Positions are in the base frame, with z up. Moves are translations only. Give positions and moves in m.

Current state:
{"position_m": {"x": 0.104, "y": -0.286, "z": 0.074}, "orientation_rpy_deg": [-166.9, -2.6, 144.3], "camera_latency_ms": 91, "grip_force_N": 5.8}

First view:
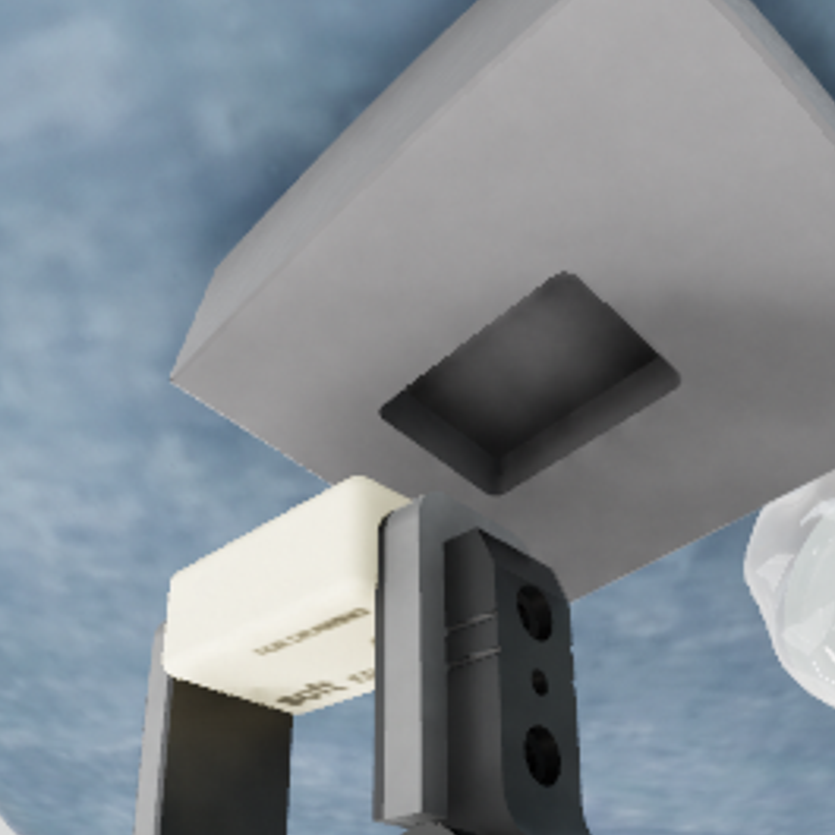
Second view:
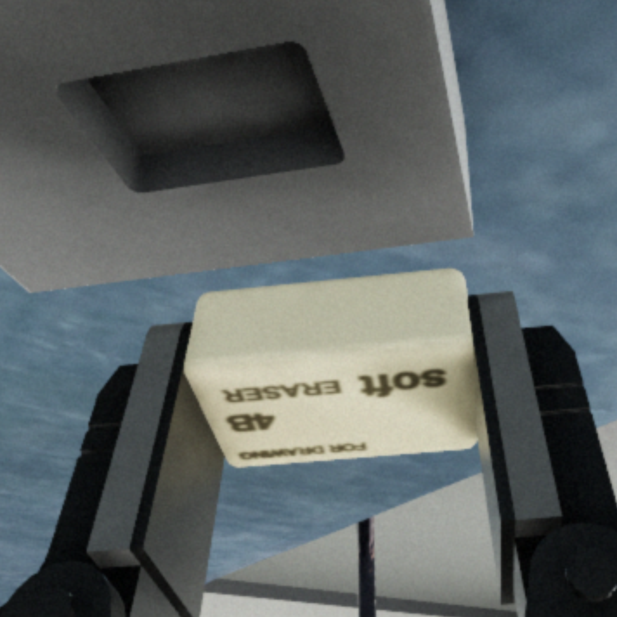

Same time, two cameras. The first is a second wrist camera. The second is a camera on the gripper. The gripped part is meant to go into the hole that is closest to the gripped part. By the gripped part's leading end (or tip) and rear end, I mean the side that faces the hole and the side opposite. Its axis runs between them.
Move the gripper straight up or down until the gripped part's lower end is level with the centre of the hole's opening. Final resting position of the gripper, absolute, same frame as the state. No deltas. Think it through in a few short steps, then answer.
Now at {"x": 0.104, "y": -0.286, "z": 0.074}
Move by {"x": 0.000, "y": 0.000, "z": -0.032}
x: 0.104 + 0.000 = 0.104
y: -0.286 + 0.000 = -0.286
z: 0.074 - 0.032 = 0.042
Answer: {"x": 0.104, "y": -0.286, "z": 0.042}
